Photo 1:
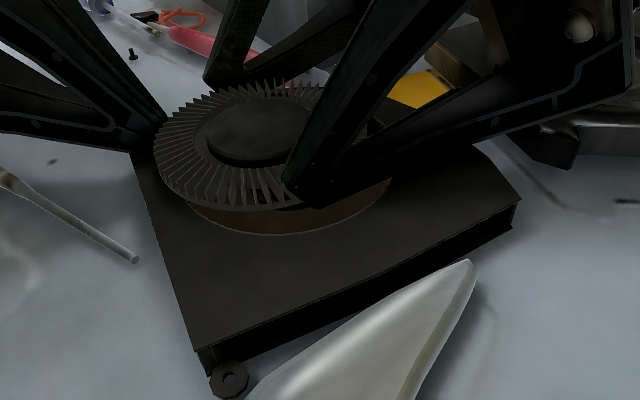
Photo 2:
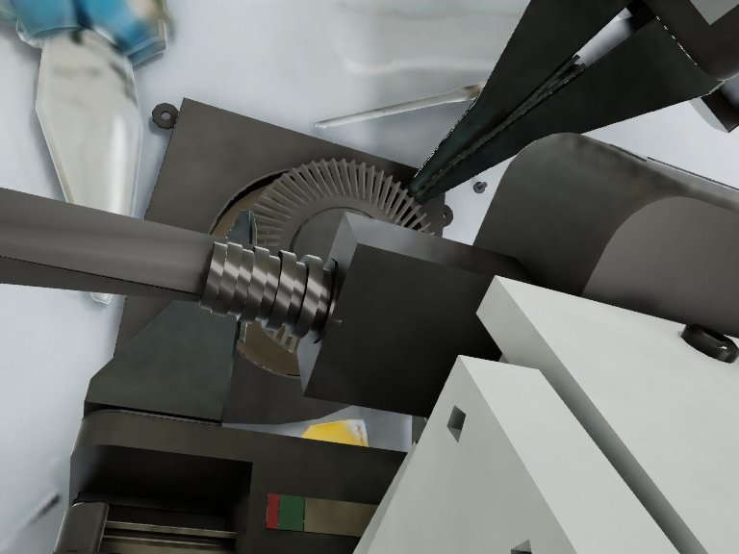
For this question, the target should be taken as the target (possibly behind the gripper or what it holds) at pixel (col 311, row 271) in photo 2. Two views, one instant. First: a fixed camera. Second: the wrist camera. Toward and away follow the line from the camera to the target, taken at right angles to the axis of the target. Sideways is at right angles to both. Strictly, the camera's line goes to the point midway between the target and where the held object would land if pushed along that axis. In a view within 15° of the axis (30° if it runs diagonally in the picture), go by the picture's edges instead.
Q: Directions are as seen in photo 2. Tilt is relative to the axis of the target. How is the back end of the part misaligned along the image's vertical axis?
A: Tilted down
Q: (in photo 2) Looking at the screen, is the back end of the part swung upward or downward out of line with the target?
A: downward
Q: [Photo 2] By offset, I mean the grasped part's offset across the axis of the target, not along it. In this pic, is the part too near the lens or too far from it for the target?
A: Too far
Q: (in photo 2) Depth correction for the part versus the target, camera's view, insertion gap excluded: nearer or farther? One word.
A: nearer
